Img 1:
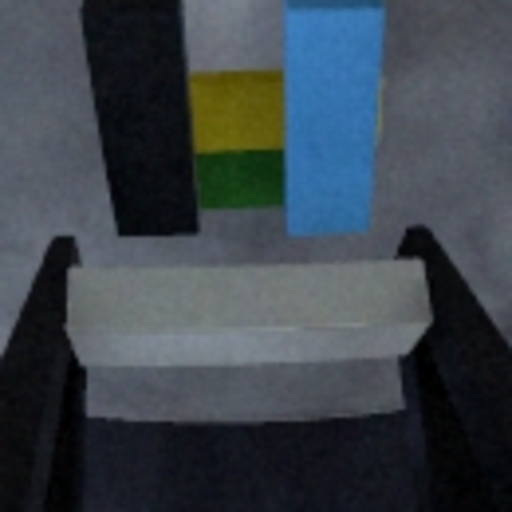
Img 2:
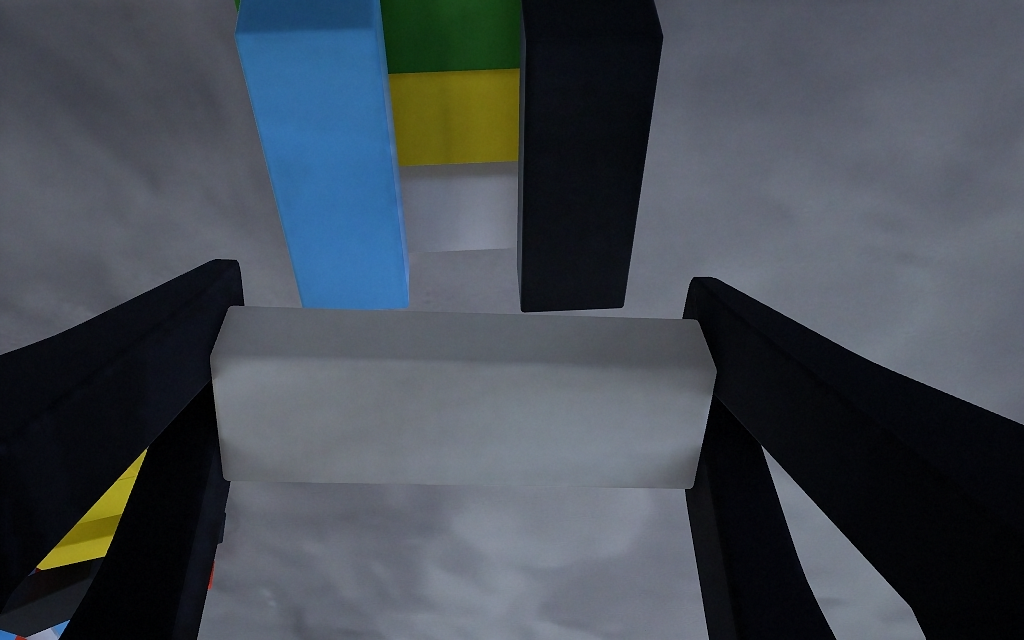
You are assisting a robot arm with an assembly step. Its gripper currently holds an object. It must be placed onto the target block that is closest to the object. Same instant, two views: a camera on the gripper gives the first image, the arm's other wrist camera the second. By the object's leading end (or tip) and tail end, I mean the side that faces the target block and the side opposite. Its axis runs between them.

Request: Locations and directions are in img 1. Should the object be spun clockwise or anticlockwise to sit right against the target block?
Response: anticlockwise
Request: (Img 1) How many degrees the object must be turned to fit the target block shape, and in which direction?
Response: 4° counterclockwise
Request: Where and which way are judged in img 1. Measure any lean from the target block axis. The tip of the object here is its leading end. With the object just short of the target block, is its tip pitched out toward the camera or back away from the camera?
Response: Out toward the camera
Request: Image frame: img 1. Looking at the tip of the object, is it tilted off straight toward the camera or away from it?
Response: Toward
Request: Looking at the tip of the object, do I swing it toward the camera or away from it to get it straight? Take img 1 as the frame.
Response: Away
